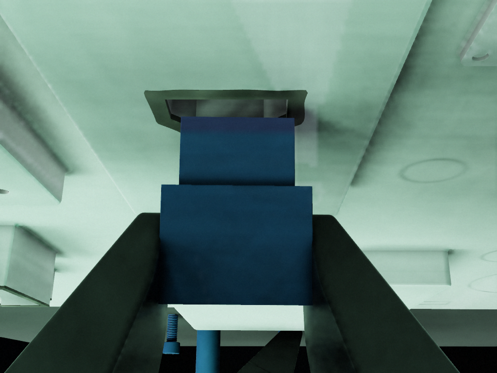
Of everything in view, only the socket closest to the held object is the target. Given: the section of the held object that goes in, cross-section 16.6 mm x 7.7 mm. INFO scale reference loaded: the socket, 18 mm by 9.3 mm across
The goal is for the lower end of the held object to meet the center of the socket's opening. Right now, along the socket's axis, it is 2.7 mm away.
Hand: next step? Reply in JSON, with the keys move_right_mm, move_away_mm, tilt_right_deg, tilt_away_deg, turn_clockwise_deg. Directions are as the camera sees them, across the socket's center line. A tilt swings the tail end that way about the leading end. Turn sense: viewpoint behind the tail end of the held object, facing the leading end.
{"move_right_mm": -1.7, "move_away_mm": 2.0, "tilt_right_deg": 0, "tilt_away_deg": -10, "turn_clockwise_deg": 0}
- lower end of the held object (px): (237, 124)
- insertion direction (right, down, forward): [0.01, -0.94, 0.34]
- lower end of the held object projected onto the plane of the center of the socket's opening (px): (238, 109)
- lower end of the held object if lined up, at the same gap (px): (226, 130)
